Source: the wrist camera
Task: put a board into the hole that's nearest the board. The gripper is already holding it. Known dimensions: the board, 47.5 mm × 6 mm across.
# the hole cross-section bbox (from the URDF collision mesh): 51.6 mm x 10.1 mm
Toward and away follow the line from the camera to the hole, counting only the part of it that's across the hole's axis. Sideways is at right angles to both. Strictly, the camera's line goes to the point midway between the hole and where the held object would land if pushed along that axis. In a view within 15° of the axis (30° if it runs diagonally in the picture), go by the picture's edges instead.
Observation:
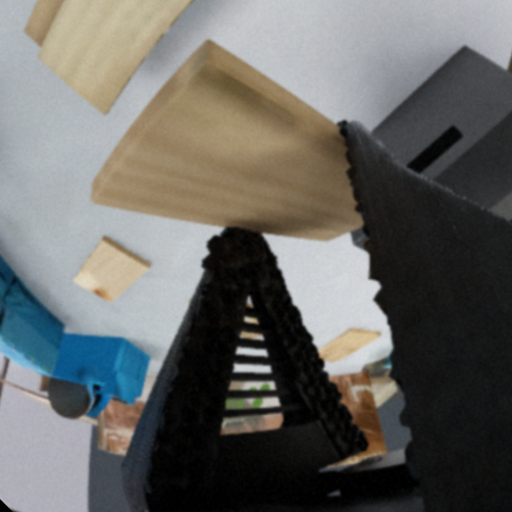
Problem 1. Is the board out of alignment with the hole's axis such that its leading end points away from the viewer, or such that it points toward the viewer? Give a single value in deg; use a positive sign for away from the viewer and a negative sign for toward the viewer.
+25.9
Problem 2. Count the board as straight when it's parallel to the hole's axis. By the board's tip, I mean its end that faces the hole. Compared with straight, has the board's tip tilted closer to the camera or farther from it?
Farther from the camera.
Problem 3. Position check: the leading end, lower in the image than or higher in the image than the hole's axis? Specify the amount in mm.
Lower, 28.0 mm
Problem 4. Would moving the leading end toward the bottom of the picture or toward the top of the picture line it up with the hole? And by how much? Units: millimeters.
Up, 28.0 mm
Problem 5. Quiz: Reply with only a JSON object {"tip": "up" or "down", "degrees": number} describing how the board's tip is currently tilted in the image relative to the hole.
{"tip": "up", "degrees": 2.7}
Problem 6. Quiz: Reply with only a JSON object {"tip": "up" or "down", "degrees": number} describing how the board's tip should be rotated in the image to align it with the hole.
{"tip": "down", "degrees": 2.7}
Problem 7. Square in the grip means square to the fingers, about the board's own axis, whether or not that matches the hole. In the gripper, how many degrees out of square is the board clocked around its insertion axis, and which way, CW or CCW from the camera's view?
11.1° CW
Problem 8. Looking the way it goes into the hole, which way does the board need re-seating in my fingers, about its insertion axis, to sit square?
Counterclockwise
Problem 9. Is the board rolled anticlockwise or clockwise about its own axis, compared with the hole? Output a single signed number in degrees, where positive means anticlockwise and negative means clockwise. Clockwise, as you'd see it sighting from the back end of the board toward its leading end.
-11.3
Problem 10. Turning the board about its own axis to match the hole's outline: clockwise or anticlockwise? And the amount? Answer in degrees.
Anticlockwise, 11.3°
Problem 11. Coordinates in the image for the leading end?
(370, 216)
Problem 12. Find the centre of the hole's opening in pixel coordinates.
(414, 167)
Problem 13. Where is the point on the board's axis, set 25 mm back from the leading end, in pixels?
(340, 206)
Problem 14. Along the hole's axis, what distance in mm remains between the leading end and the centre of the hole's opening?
9.5 mm
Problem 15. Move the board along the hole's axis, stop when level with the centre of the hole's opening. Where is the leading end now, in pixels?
(385, 224)
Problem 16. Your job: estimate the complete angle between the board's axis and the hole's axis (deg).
26.0°
